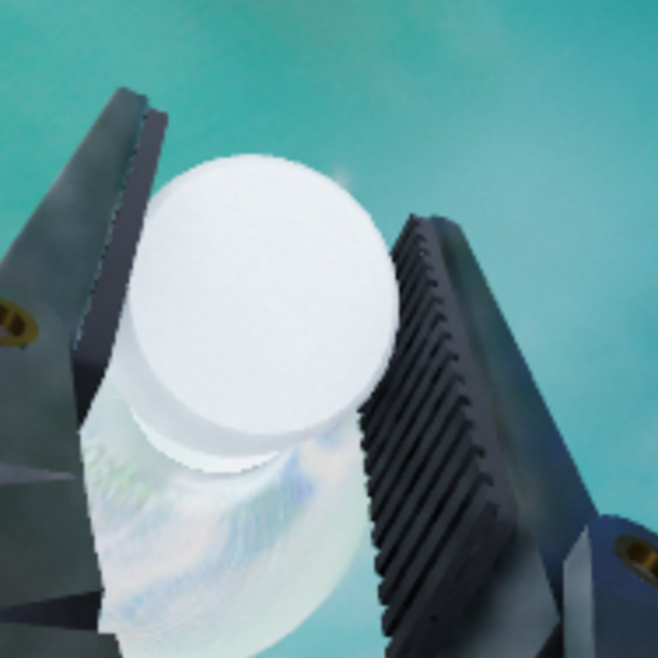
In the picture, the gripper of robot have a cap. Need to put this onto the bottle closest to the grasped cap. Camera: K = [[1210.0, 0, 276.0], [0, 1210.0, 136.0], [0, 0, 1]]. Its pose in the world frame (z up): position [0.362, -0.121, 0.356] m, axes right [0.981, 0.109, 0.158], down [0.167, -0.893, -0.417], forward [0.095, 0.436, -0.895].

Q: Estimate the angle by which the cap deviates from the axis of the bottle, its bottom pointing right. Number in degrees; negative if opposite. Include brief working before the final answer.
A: Bottom at (231, 316)
10 mm back along its center line: (250, 303)
If it were straight, that would be at (242, 292)
The difference has a component of 8.9 px right
At about 8.09 px/mm, that's 8.9 / 8.09 = 1.1 mm
Its rear end leans asin(1.1 / 10) = 6° that way, so its bottom points left
=> -6
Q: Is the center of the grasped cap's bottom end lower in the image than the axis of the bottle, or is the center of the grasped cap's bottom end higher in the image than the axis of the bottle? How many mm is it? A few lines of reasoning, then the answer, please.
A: Bottom at (231, 316), bottle at (220, 376)
Gap along the axis ≈ 37.7 mm
Pushed straight on, it lands at (202, 384)
Its miss has a component of 8.4 px down in the image
Scale that way ≈ 6.26 px/mm
Offset = 8.4 / 6.26 = 1.3 mm
=> 1.3 mm lower
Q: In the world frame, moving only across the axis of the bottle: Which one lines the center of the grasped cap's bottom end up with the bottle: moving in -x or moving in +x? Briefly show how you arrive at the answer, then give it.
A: Move right ≈ 2.8 mm, along [0.99, 0.11, 0.00]
Move down in the image ≈ -1.3 mm, along [0.11, -0.99, 0.00]
x: 2.8 × 0.99 + -1.3 × 0.11 = 2.6 mm
=> +x
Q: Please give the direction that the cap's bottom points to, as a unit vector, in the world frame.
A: [-0.12, 0.11, -0.99]
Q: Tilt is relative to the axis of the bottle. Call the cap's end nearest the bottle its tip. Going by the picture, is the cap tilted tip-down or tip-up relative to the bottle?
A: tip-up
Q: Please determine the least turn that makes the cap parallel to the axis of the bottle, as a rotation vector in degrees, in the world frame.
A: [-6, -7, 0]
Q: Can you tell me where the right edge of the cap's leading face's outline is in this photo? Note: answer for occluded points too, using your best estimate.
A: (361, 324)
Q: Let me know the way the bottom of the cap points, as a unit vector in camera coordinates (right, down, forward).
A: [-0.26, 0.29, 0.92]
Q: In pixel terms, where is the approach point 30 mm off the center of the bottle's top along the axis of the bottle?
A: (245, 323)
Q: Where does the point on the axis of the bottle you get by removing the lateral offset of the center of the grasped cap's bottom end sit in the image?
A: (253, 307)
